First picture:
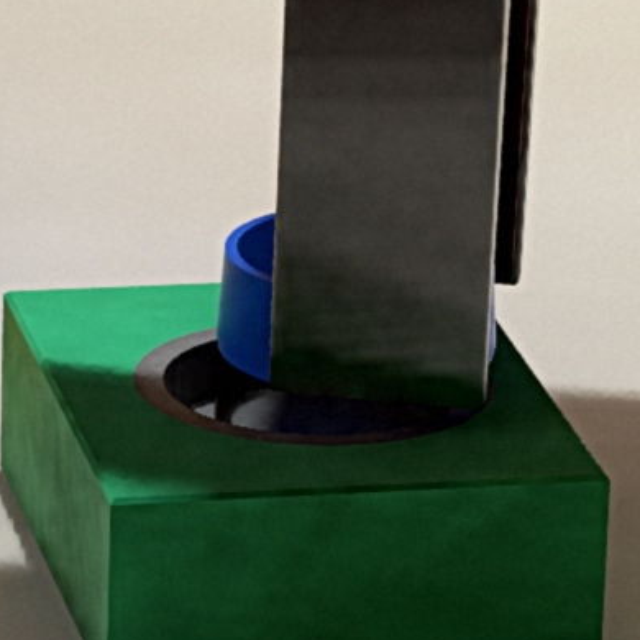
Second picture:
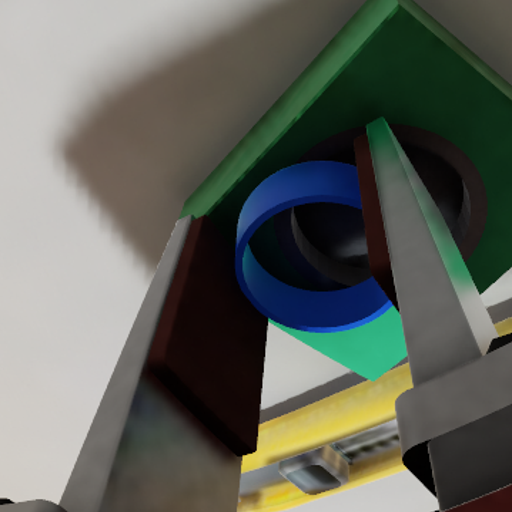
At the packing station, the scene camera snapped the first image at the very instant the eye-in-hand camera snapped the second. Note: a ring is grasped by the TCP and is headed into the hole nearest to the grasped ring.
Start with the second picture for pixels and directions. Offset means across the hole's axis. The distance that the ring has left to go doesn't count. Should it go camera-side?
Yes.
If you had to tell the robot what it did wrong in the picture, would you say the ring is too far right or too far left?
I'd say it's too far left.
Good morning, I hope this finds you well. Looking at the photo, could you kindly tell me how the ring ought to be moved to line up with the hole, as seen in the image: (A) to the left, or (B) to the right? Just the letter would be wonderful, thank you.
B
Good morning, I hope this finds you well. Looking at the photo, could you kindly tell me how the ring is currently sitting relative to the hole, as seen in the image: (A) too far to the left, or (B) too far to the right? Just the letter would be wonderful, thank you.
A
